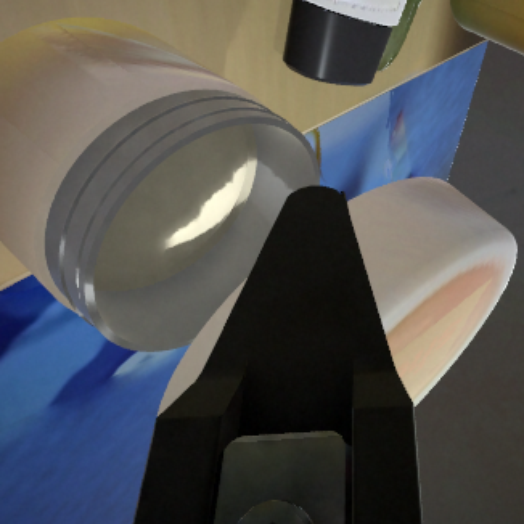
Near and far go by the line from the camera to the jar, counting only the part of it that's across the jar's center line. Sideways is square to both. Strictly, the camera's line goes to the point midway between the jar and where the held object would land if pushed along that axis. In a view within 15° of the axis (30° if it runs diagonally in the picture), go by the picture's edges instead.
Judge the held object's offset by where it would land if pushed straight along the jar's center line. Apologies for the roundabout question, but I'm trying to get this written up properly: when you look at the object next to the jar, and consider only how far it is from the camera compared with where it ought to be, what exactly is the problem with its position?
It's too close to the camera
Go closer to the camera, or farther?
Farther.
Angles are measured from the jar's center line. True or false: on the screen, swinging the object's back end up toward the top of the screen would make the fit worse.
False
